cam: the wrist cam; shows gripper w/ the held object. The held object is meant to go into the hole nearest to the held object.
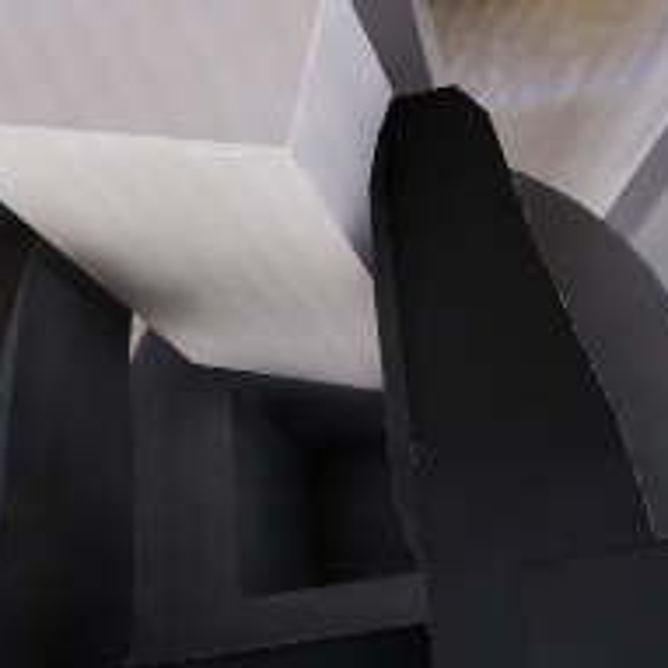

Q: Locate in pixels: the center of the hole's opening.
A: [397, 458]
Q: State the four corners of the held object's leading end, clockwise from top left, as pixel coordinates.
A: [224, 230], [473, 257], [455, 402], [191, 364]
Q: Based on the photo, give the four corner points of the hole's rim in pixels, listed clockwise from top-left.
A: [230, 383], [545, 326], [588, 544], [237, 600]
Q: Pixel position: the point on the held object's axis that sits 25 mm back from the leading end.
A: [265, 225]
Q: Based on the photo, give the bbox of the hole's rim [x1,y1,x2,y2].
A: [230, 326, 588, 600]
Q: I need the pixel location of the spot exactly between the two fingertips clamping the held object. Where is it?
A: [236, 168]
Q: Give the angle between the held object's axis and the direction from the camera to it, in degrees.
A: 23
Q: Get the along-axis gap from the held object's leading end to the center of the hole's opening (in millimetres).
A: 2.0
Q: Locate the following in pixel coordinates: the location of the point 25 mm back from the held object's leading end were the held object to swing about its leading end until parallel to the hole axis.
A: [263, 227]
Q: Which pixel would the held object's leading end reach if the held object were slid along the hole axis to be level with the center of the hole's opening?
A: [336, 316]
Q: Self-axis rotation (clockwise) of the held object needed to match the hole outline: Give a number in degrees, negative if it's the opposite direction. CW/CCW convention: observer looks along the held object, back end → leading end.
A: -17
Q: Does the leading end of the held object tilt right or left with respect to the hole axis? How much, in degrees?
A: 0°
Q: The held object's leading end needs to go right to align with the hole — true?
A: Yes
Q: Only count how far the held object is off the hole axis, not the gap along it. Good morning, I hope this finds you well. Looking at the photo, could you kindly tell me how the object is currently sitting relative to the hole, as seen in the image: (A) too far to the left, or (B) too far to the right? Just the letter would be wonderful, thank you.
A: A
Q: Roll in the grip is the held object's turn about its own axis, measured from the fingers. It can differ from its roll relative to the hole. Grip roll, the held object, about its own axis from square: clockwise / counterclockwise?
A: Clockwise
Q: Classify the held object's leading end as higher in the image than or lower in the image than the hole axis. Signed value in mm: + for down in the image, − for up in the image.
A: -14.3
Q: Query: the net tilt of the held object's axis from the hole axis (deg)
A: 0
